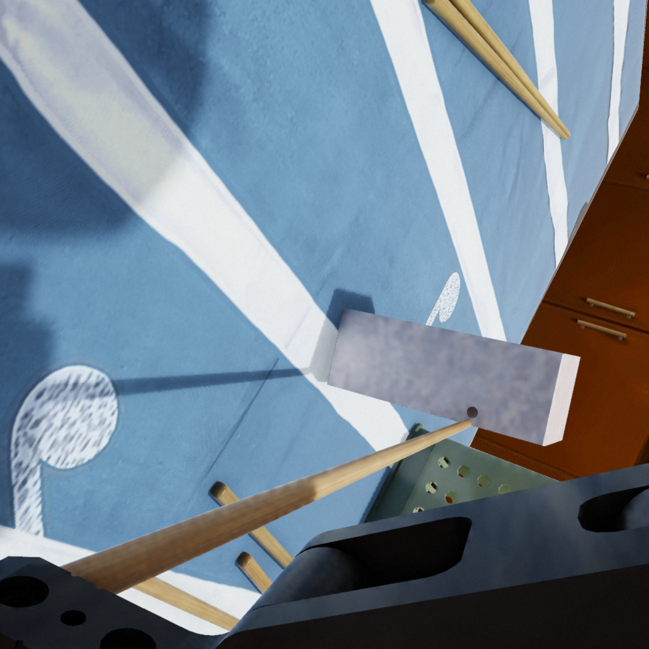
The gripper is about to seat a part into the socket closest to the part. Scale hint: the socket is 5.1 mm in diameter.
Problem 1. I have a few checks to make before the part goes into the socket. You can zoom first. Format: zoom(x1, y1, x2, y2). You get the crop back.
zoom(410, 380, 510, 480)
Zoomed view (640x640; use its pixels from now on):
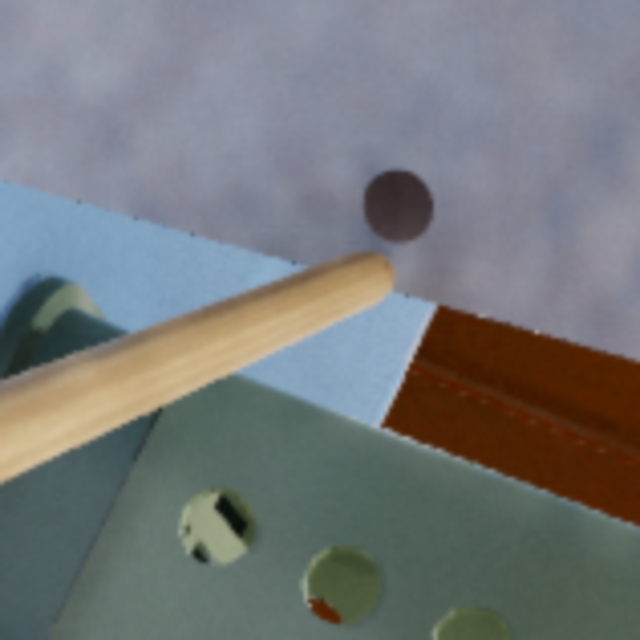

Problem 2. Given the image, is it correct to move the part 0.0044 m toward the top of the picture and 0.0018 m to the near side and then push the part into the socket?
Not yet. Swing the part's rear end 5° toward the top of the picture, pivoting on its leading end. Then make that move, and guide it straight in.

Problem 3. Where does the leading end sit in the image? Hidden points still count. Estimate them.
[376, 272]

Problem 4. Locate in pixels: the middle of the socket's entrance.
[397, 206]

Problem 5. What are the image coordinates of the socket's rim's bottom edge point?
[403, 242]

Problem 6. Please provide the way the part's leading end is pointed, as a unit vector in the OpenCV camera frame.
[0.50, 0.00, 0.86]

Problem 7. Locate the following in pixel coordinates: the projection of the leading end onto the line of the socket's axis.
[392, 206]
